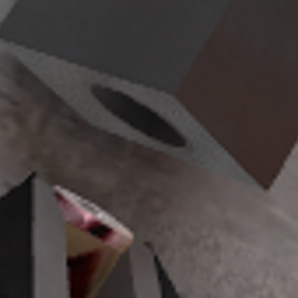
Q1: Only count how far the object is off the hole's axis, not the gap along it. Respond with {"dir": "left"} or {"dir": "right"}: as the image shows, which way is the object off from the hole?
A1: {"dir": "right"}
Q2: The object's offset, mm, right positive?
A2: 2 mm
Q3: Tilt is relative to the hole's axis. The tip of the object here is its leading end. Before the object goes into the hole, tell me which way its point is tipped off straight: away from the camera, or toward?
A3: Toward
